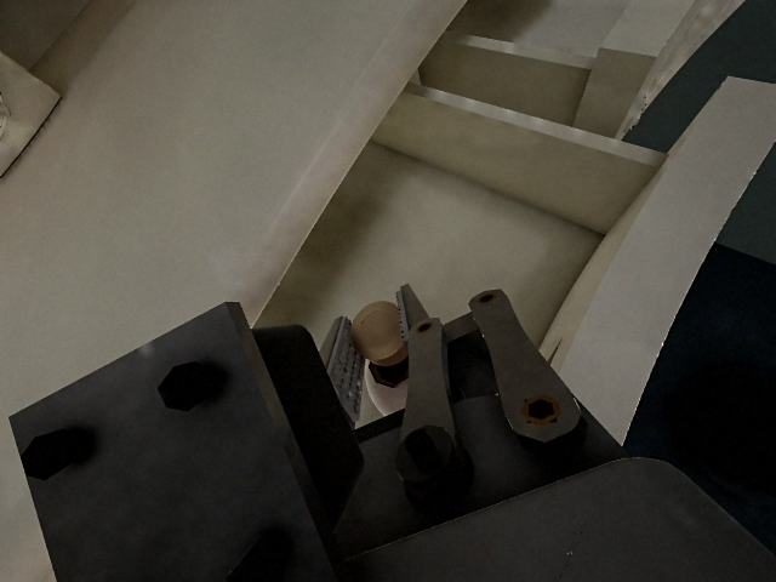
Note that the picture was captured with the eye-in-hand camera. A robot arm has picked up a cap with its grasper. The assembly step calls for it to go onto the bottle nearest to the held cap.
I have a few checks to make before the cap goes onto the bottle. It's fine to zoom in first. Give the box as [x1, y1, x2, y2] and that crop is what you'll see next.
[330, 270, 500, 440]
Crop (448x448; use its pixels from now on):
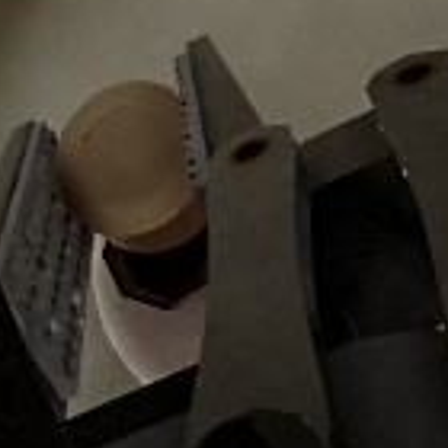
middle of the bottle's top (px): x=157, y=246
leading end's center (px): x=153, y=177
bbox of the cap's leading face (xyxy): [84, 107, 227, 253]
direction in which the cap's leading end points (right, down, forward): [0.33, 0.41, 0.85]
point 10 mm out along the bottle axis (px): x=142, y=243
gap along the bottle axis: 0.0077 m
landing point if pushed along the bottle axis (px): x=164, y=183
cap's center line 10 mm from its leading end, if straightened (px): x=137, y=169

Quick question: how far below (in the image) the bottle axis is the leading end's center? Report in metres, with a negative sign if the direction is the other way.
-0.0123

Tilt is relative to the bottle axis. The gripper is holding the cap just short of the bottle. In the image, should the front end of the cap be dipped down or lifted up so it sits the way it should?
up

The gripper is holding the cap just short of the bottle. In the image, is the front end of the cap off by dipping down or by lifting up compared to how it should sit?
down

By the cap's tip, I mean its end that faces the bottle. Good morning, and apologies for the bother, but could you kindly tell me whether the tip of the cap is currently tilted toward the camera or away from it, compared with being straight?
Toward
